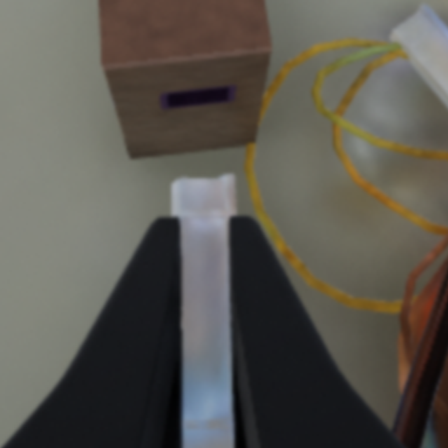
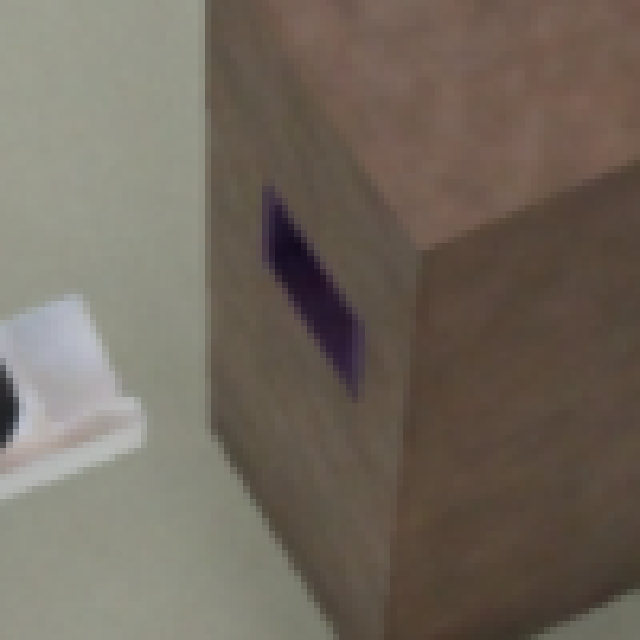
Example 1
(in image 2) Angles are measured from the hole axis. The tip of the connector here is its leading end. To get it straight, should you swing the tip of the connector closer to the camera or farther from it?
farther

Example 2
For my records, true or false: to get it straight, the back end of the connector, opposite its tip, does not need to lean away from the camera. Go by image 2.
True
